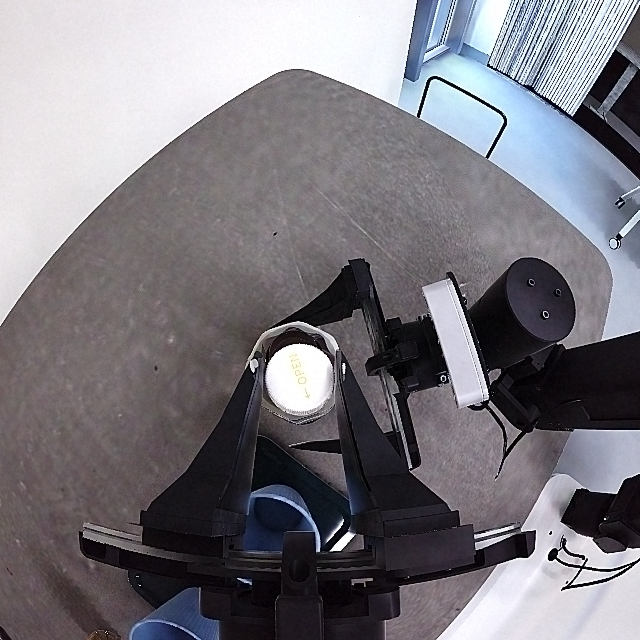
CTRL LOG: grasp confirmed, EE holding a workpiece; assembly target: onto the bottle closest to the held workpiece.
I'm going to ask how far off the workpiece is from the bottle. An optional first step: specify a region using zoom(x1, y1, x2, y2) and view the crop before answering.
zoom(230, 290, 420, 480)
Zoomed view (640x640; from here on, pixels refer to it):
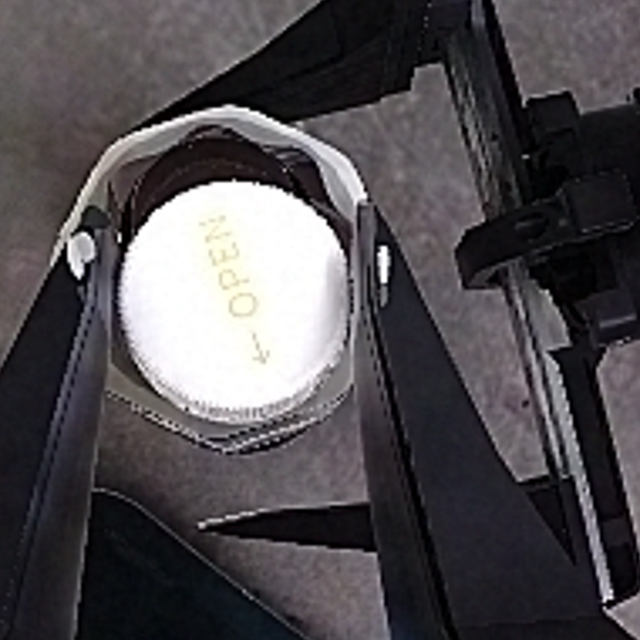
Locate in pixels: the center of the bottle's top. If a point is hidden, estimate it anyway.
[214, 216]
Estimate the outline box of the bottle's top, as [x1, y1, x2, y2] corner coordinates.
[129, 133, 299, 300]
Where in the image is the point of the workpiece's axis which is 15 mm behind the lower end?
[234, 291]
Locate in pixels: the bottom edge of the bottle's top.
[213, 301]
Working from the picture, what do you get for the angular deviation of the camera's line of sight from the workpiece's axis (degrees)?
12 degrees
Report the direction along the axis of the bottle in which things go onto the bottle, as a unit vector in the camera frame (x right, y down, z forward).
[-0.04, 0.32, 0.95]
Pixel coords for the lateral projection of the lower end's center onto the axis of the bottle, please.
[214, 211]
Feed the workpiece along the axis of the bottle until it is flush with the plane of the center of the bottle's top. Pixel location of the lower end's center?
[237, 318]
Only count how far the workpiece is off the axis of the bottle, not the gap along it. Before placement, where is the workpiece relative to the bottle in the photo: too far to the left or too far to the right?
It's too far to the right.
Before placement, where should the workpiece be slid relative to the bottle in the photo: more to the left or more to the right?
It should be slid more to the left.
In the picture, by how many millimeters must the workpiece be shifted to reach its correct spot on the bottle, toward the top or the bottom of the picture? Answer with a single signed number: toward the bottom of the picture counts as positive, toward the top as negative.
-14.7 mm
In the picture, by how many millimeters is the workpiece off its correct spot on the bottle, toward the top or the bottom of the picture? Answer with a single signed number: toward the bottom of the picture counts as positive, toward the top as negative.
+14.7 mm
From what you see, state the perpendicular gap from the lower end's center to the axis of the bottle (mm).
15.1 mm
